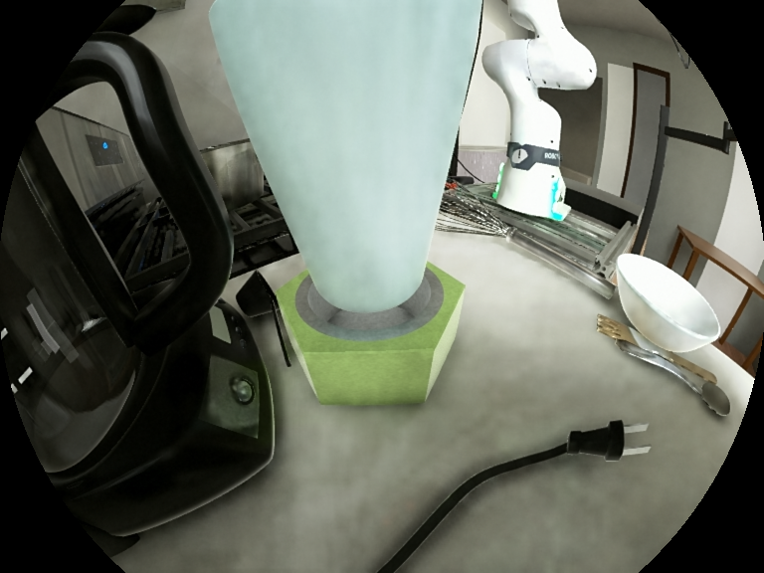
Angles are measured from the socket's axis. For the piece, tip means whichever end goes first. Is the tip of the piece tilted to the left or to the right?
The tip is tilted to the right.
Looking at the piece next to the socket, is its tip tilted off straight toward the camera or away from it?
Its tip is tilted off away from the camera.
